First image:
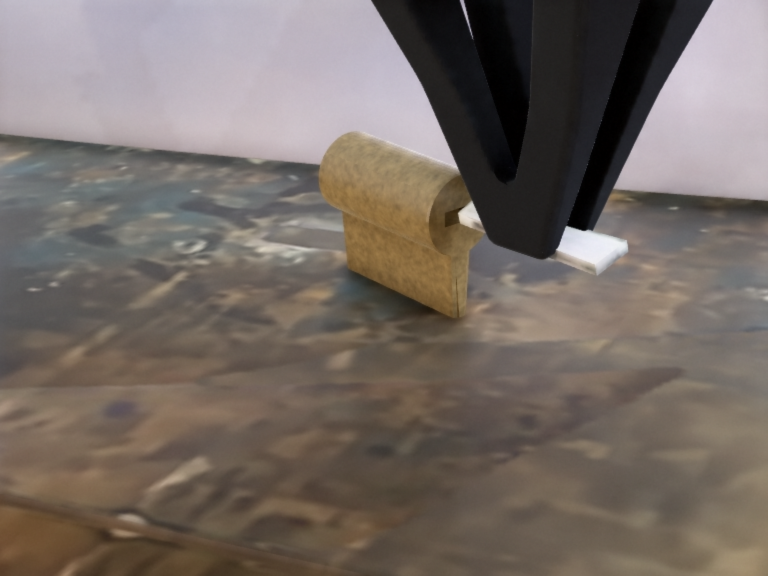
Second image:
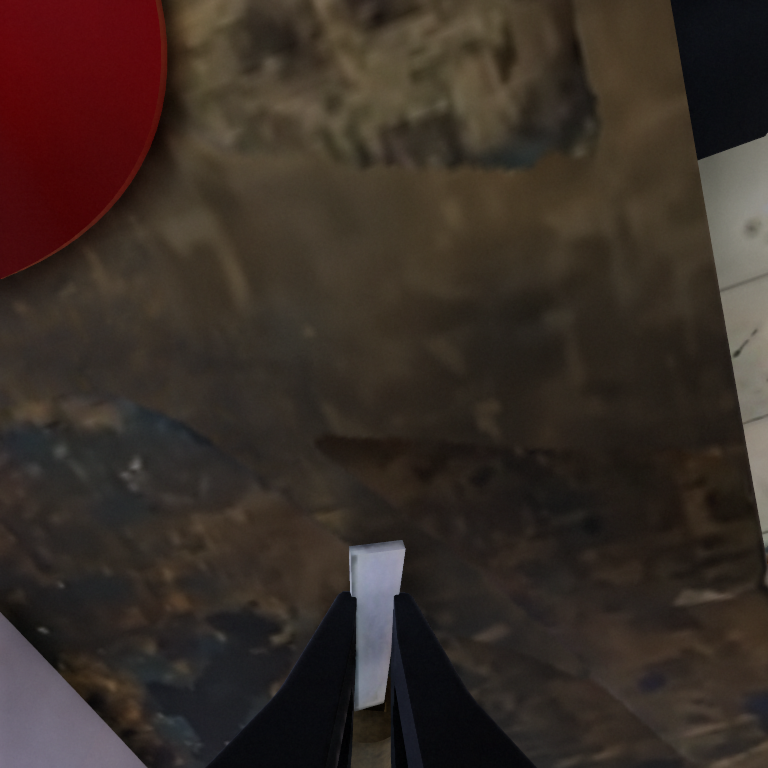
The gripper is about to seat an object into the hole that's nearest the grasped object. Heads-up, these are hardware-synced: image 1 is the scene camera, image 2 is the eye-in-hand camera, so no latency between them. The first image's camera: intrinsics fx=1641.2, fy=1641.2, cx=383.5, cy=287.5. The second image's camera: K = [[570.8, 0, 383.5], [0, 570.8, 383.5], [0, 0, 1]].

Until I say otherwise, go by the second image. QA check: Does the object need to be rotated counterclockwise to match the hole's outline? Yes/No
No

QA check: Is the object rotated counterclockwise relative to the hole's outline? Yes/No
Yes

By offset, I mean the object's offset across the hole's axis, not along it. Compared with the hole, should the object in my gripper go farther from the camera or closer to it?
It should go farther from the camera.

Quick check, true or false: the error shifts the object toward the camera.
True

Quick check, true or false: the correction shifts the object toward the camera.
False

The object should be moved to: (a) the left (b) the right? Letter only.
a

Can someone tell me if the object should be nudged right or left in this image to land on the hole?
It should be nudged left.

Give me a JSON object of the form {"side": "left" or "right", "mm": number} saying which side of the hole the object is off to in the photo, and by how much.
{"side": "right", "mm": 1}

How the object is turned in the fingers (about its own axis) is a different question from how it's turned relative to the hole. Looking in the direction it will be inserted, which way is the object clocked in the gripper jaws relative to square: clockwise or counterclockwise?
Counterclockwise

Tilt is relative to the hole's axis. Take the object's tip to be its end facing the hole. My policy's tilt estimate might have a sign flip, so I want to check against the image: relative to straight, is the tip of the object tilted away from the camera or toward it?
The tip is tilted away from the camera.

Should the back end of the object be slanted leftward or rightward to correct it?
It should be slanted rightward.
